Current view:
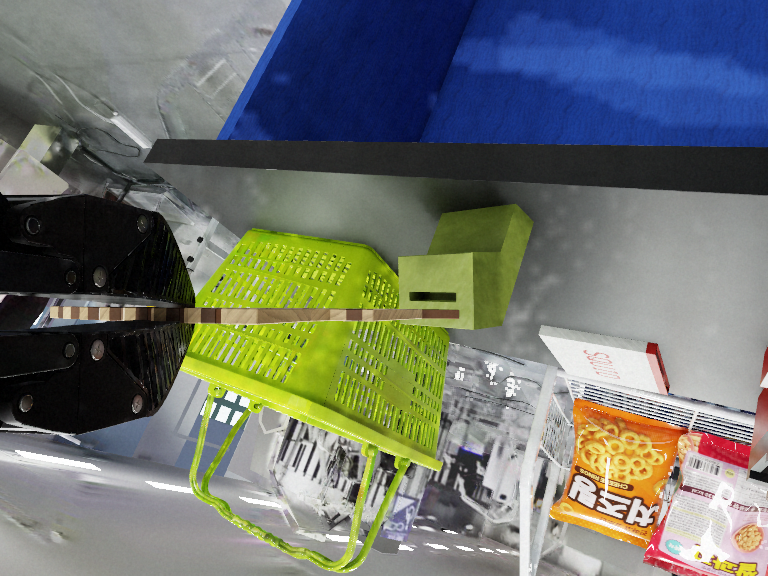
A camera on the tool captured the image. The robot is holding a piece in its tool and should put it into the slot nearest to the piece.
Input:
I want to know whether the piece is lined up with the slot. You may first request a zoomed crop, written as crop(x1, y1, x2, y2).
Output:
crop(120, 110, 540, 530)
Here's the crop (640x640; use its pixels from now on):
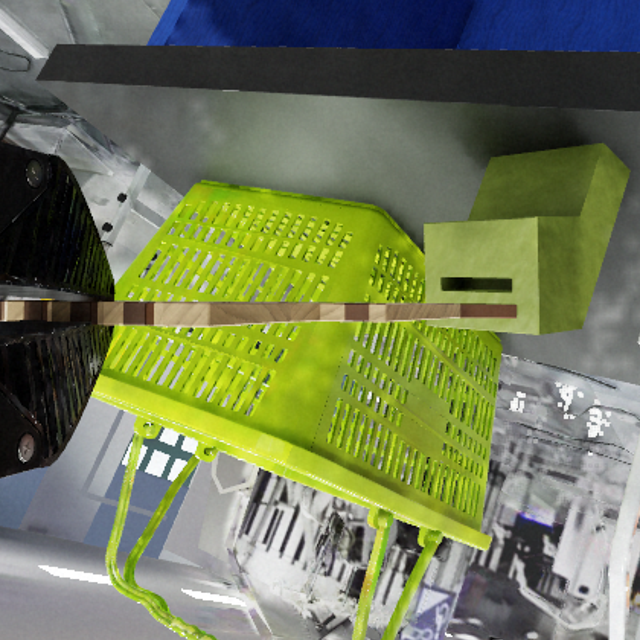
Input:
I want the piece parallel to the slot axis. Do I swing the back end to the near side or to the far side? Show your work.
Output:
If it were straight, the piece would be seen about 47° from end-on
It's seen about 31° from end-on
Its back end leans 47 - 31 = 16° to the near side, so its leading end points to the far side
Answer: Far side
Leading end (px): [427, 308]
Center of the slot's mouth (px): [475, 284]
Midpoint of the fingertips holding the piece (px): [97, 309]
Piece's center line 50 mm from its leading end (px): [361, 309]
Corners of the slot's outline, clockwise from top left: [440, 277], [512, 278], [512, 293], [441, 290]
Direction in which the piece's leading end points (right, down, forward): [0.55, 0.04, 0.84]
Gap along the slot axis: 28.5 mm
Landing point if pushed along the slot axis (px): [472, 304]
